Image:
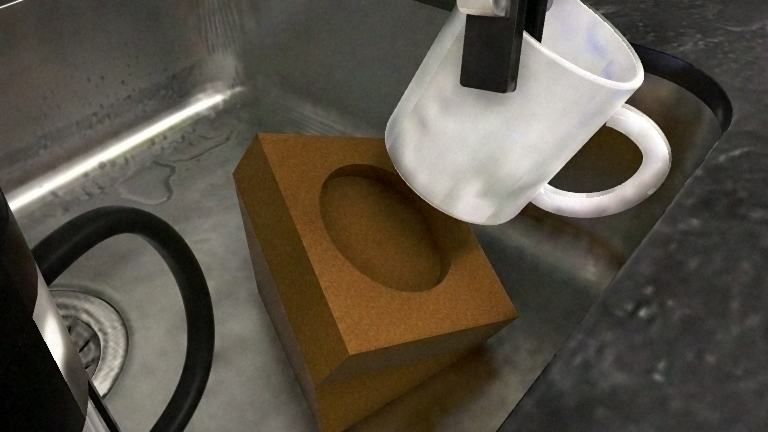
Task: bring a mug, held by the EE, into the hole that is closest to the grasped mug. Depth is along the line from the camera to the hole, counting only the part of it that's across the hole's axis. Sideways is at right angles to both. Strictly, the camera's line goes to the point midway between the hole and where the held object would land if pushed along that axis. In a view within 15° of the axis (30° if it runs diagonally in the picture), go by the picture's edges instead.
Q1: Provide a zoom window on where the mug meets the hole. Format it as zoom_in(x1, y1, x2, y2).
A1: zoom_in(260, 0, 670, 410)
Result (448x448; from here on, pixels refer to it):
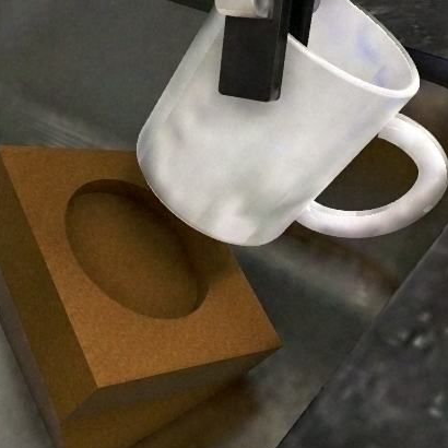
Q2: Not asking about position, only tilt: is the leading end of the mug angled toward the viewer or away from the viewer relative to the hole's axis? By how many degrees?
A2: 1 degree toward
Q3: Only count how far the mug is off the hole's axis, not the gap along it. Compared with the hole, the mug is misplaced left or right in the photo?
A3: Right
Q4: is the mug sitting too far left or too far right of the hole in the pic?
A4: too far right
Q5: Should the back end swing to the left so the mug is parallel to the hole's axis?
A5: No
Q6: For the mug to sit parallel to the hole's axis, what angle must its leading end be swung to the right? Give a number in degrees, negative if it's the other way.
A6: -5
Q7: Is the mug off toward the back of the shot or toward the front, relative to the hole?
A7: Toward the back
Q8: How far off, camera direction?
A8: 19.2 mm too far from the camera.
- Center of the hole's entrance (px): x=140, y=245
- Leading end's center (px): x=209, y=184
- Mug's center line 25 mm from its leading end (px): x=239, y=144
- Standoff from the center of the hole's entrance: 37.7 mm
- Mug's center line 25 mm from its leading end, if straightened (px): x=243, y=147
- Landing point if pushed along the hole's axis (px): x=164, y=232
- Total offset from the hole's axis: 19.6 mm
